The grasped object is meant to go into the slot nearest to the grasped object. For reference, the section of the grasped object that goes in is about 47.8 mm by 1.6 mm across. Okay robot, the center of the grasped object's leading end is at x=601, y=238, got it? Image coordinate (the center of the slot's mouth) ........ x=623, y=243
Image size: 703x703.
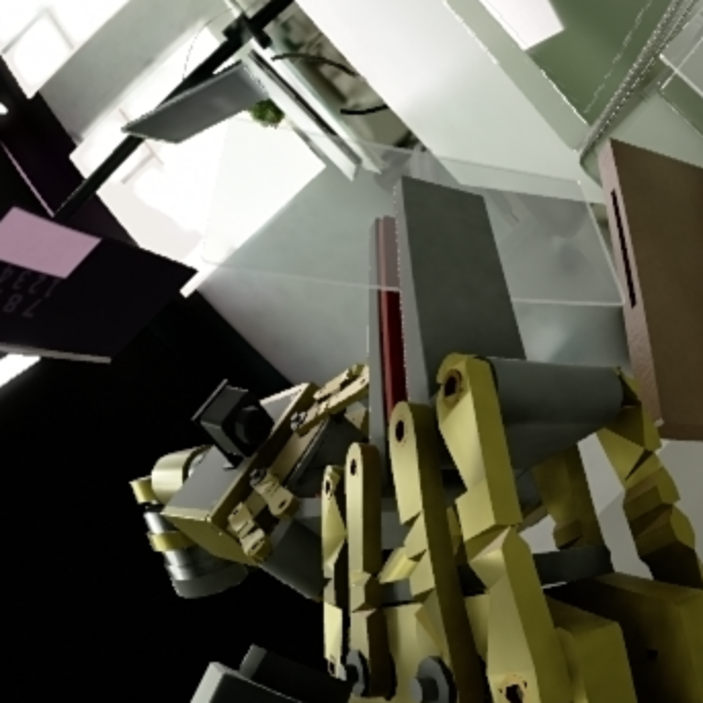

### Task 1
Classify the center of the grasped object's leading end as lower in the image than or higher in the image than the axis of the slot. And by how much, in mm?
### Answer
0 mm
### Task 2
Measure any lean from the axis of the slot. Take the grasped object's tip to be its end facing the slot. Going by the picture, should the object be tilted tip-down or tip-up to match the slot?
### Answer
tip-down
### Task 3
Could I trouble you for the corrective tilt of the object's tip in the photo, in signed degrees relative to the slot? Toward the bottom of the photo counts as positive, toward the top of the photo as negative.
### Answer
+7°
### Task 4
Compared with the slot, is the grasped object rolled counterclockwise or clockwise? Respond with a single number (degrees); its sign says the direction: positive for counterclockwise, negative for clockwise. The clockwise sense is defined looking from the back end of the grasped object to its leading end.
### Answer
-1
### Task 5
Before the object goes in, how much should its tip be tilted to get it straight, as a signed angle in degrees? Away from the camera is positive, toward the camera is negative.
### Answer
-12°
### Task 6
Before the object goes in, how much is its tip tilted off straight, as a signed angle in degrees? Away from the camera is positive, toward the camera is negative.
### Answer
+12°
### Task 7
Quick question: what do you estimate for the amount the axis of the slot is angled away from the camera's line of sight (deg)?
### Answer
63°
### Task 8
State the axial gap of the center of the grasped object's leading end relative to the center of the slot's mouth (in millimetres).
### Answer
9 mm
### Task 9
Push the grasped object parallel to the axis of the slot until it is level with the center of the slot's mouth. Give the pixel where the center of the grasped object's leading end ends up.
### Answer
x=625, y=245
